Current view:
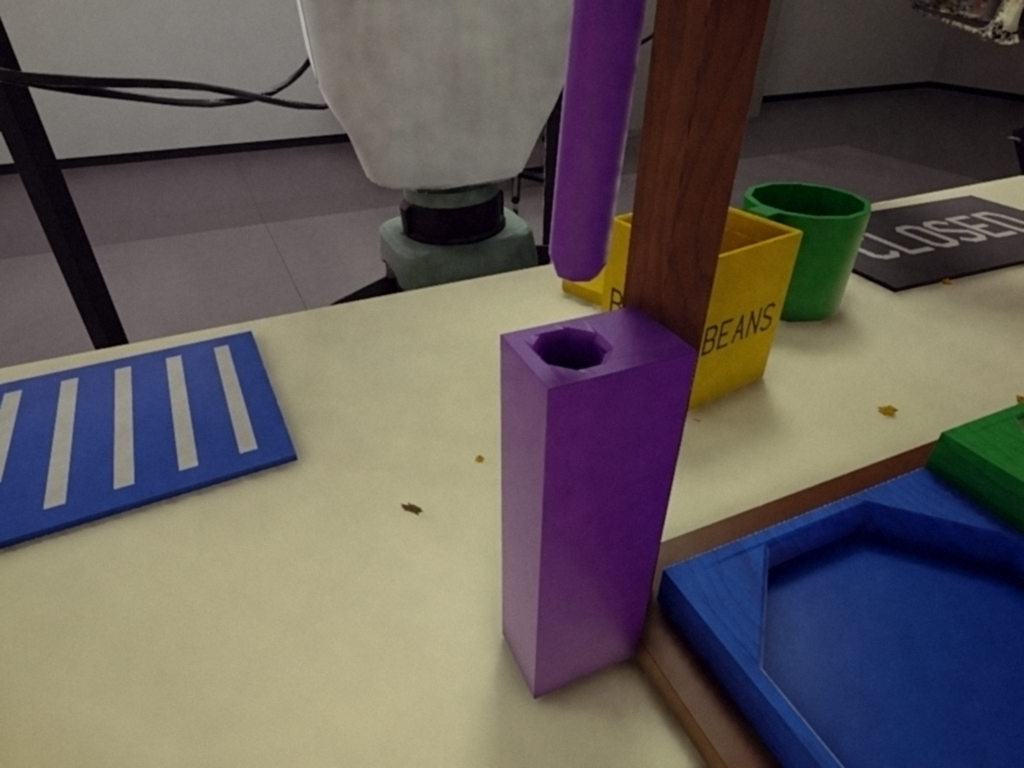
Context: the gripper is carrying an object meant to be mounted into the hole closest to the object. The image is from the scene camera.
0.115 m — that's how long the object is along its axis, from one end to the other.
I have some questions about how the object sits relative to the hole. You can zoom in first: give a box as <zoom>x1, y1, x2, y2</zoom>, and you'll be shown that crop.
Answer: <zoom>390, 50, 770, 430</zoom>
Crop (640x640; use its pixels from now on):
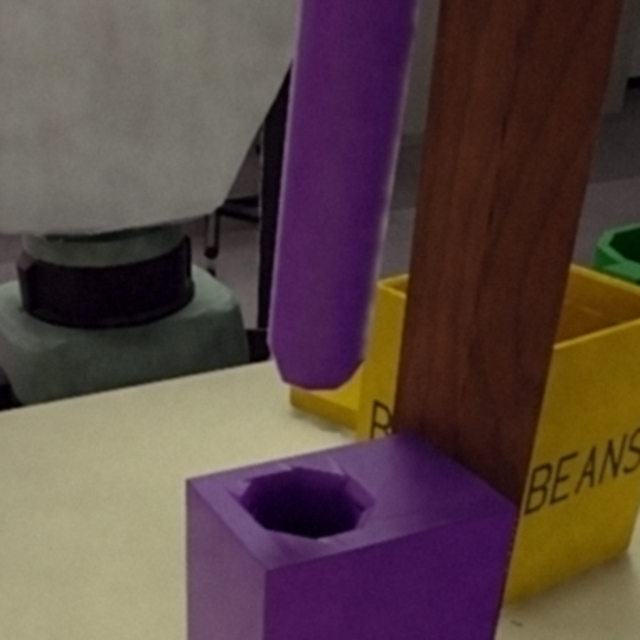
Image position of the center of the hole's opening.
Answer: (307, 501)
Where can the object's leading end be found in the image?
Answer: (313, 377)
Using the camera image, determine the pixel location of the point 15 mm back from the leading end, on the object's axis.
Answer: (331, 223)
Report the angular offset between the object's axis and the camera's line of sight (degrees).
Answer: 66
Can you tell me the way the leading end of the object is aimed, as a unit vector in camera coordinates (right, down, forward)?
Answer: [-0.05, 0.82, 0.57]
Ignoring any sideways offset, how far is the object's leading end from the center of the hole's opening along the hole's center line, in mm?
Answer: 14 mm
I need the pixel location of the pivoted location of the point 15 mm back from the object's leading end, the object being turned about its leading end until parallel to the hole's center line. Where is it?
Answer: (323, 222)
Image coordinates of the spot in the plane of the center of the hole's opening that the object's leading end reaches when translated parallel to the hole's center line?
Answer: (304, 503)
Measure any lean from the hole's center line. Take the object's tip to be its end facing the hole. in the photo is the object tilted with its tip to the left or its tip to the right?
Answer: left
